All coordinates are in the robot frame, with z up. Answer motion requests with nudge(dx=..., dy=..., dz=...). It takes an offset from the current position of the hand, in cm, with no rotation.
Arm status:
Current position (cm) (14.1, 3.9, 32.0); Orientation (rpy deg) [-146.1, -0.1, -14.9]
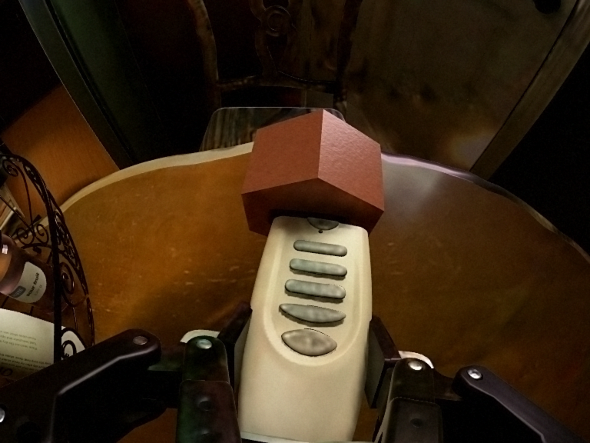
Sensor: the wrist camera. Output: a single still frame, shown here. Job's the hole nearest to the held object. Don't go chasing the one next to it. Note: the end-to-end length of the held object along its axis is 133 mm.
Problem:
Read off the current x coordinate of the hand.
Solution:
14.1 cm

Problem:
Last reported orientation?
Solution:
[-146.1, -0.1, -14.9]
